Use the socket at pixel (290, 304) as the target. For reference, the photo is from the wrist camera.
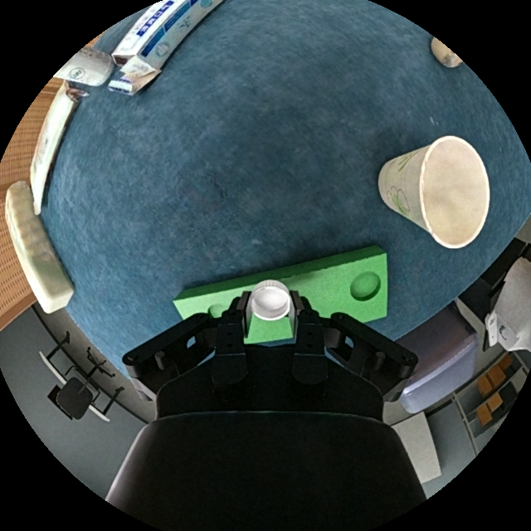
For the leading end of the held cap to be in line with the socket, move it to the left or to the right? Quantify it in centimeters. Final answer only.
right, 1.9 cm
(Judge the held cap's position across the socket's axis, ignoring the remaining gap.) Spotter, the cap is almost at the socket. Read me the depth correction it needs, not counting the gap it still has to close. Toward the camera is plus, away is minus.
-21 mm
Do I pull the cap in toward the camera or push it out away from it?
Push it out away from the camera, 21 mm.
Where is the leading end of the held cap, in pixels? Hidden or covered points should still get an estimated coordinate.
(270, 295)
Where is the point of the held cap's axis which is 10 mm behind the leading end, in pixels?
(270, 302)
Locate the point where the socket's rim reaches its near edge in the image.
(292, 289)
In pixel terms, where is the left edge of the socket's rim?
(273, 302)
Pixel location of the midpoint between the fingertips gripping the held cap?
(270, 305)
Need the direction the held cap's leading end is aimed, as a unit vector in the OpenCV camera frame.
[0.02, -0.42, 0.91]
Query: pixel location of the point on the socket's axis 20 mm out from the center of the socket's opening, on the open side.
(289, 317)
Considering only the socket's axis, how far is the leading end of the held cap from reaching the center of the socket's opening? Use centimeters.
2.0 cm
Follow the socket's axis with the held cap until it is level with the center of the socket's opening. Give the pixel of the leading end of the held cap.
(272, 283)
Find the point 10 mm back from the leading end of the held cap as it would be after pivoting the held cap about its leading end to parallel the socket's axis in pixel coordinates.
(269, 301)
